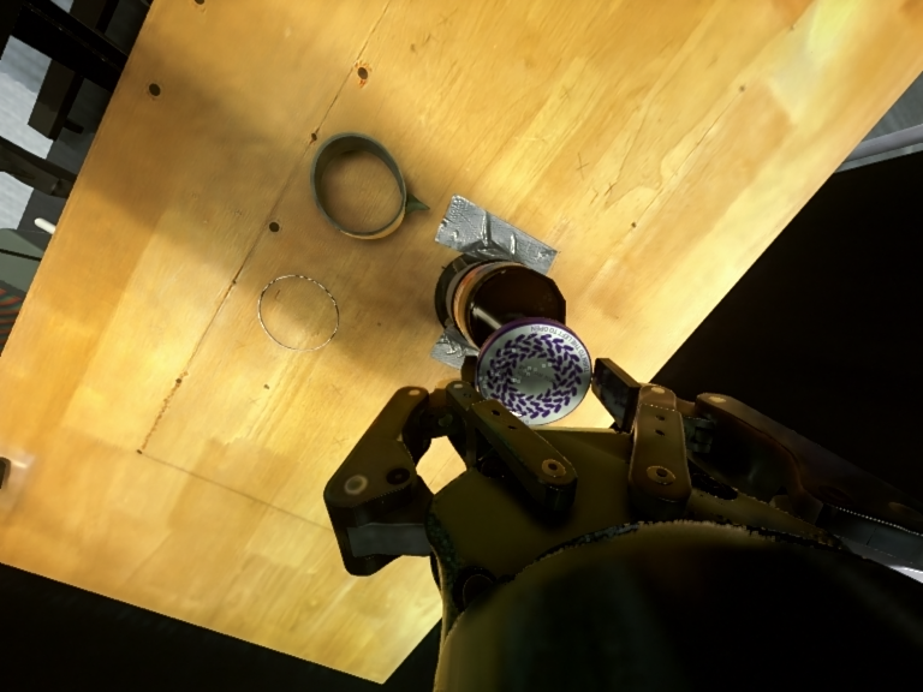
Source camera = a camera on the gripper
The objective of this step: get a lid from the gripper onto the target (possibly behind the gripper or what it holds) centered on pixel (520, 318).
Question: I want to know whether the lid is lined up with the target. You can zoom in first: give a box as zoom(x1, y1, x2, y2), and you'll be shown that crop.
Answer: zoom(390, 210, 650, 470)
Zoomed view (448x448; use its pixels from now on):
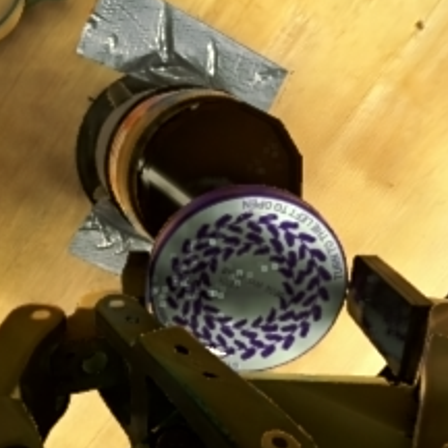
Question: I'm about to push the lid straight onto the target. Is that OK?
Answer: No. Tilt the lid's rear end 9° to the right and 4° toward the top of the picture, pivoting on its leading end. Move the lid 4 mm to the left and 30 mm toward the top of the picture. Then slide it straight on.
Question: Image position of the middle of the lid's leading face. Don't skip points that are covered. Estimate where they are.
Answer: (242, 278)
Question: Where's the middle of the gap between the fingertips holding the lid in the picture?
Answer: (242, 269)
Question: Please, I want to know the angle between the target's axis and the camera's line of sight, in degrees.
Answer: 20°
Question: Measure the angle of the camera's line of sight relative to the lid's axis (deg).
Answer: 26°
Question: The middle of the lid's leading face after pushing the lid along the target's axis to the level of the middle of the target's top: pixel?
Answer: (229, 265)
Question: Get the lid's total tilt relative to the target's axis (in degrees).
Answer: 10°
